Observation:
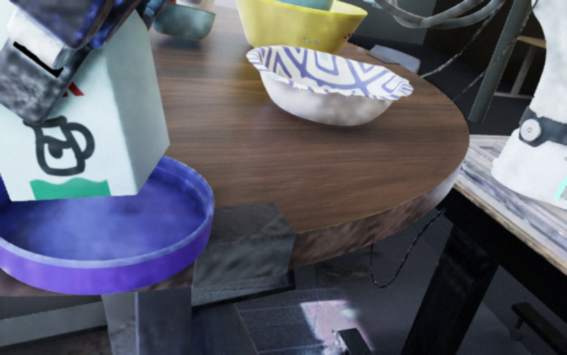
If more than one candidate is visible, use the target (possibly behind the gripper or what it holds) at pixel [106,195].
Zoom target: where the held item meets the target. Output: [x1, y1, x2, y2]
[0, 0, 320, 320]
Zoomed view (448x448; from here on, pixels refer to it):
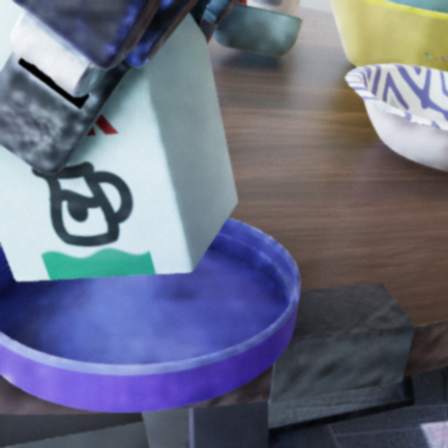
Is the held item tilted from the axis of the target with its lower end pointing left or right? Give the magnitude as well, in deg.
13° right
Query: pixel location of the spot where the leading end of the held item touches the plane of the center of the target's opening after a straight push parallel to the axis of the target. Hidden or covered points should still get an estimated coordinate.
[139, 264]
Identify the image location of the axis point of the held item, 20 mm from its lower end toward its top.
[121, 177]
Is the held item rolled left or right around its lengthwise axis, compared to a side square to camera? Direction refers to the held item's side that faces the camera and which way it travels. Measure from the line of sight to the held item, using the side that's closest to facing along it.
Left
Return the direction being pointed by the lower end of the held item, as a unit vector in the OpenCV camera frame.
[0.08, 0.89, 0.44]
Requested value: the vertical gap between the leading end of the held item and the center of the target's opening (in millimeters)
9
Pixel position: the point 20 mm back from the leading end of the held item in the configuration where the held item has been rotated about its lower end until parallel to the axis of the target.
[138, 179]
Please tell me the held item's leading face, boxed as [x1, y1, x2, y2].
[14, 202, 239, 283]
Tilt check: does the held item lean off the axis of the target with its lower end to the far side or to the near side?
Near side
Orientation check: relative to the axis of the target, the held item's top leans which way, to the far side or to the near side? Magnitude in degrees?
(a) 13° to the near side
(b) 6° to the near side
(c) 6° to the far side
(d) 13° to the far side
c
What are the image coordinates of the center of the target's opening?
[149, 273]
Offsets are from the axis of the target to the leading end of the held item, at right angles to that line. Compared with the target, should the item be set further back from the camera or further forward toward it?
Further forward
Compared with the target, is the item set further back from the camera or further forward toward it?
Further back
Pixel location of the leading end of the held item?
[139, 238]
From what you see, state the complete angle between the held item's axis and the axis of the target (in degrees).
15
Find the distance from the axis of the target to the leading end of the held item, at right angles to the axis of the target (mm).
6
